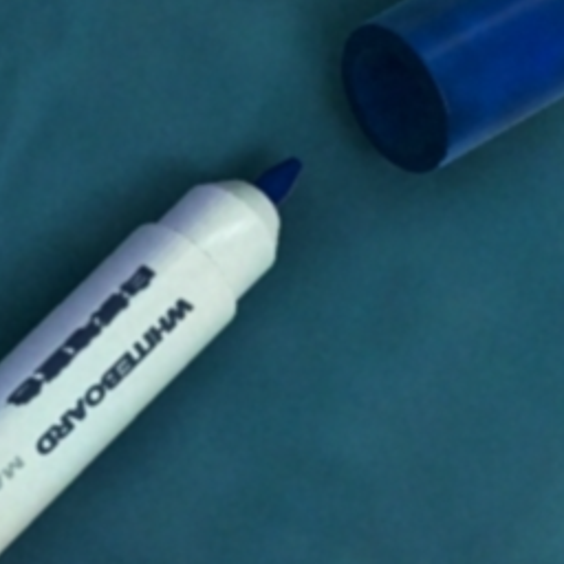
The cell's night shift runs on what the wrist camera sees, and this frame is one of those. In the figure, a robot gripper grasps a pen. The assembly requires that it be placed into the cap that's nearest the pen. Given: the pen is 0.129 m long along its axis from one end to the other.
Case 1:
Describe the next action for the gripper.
Swing the pen's tail end 14° up in the image and 7° farther from the camera, pivoting on its leading end. Shift the pen 4.9 mm closer to the camera. Then guide it straight in.

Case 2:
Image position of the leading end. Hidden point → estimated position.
(296, 163)

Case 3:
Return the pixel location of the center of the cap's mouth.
(391, 101)

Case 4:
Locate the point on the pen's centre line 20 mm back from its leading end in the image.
(185, 272)

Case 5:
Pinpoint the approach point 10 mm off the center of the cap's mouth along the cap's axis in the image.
(319, 142)

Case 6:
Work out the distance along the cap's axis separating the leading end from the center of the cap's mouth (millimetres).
11.4

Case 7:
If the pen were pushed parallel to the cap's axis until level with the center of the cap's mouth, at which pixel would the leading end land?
(374, 118)

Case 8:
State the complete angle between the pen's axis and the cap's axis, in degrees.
16
